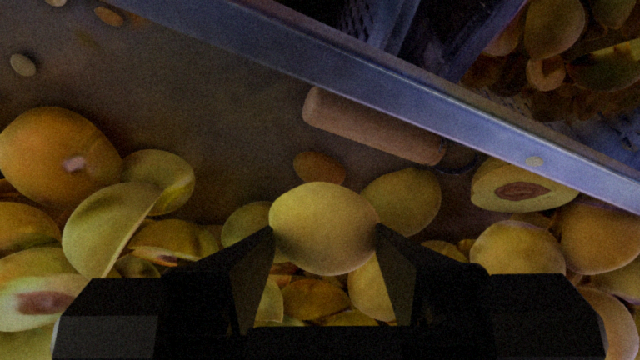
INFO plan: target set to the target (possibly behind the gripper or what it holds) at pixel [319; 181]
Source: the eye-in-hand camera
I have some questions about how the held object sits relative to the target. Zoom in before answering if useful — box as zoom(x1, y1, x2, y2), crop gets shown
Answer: zoom(240, 90, 440, 290)
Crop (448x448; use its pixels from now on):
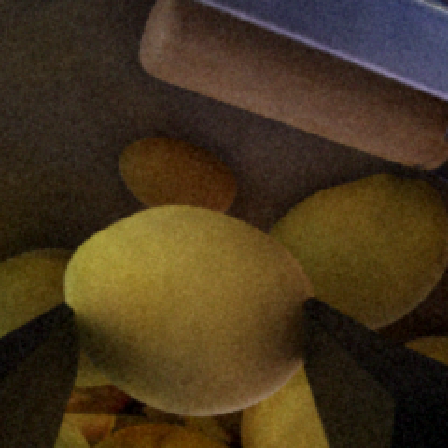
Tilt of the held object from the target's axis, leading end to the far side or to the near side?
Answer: Far side
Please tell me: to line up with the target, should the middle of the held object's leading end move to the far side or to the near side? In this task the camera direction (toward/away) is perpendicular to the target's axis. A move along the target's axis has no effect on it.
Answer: Far side
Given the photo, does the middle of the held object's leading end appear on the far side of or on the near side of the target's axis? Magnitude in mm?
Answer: 5.5 mm to the near side
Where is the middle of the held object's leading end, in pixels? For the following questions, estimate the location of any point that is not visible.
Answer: (191, 302)
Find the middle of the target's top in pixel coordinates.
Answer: (178, 204)
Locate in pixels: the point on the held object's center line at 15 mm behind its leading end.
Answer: (192, 342)
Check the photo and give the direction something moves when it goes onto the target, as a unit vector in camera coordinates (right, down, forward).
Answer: [-0.02, -0.71, 0.71]
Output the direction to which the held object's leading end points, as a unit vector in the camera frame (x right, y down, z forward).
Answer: [-0.01, -0.57, 0.82]
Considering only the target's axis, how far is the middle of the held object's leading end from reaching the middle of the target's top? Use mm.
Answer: 43.3 mm
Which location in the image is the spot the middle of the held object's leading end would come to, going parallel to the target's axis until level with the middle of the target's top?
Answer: (186, 191)
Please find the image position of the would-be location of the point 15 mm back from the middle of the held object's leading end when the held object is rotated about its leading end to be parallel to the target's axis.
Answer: (193, 349)
